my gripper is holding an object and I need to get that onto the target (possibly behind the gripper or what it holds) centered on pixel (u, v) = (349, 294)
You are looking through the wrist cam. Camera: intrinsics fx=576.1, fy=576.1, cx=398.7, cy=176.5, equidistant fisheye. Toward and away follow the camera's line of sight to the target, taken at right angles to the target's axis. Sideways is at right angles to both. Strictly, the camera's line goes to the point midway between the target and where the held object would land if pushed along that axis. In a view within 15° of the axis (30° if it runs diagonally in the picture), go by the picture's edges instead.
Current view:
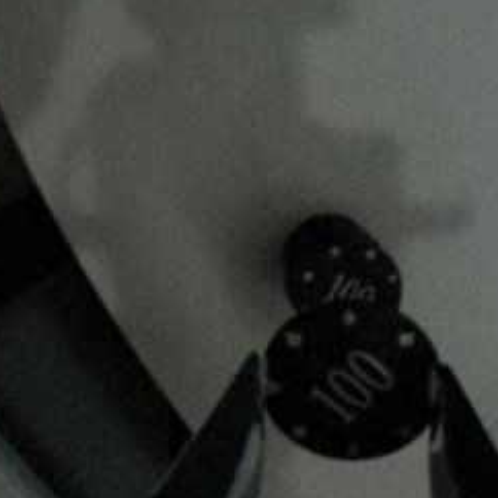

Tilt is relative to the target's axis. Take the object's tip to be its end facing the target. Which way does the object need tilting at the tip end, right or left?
Left
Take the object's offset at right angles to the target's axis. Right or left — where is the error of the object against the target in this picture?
Left
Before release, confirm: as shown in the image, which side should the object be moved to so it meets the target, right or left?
Right
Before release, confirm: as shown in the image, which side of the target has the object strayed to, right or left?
Left
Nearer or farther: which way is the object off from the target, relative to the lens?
Nearer
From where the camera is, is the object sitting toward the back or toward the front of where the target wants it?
front
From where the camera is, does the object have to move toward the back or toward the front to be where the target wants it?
back
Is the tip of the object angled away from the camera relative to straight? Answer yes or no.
yes
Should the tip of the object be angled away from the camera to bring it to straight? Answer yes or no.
no
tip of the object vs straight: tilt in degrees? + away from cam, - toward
+8°
